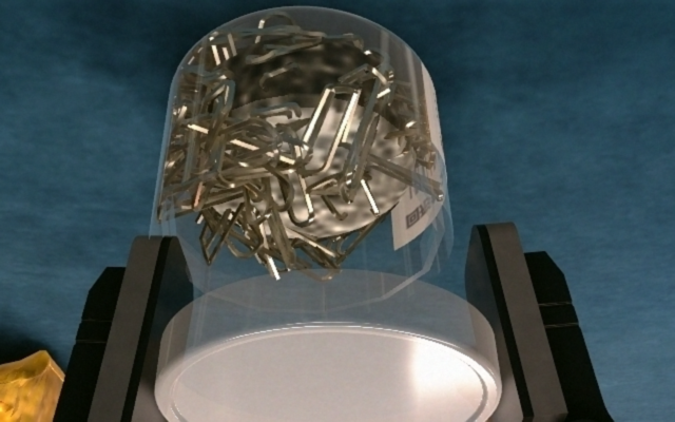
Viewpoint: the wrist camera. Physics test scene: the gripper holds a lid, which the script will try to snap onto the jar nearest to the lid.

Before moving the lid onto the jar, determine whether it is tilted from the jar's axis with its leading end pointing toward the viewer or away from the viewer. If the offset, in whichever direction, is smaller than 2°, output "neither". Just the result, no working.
neither
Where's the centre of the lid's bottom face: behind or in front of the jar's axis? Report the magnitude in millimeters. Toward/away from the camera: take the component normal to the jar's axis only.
Behind, 7 mm
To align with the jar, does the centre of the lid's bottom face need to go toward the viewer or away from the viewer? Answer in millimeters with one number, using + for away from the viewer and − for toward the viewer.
-7
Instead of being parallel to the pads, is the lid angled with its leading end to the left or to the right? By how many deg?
Right, 0.3°
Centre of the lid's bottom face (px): (328, 358)
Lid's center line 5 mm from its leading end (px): (328, 385)
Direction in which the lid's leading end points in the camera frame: [-0.01, -0.80, 0.60]
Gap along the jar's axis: 19 mm
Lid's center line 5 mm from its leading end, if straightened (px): (329, 385)
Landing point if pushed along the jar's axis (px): (326, 266)
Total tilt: 0.9°
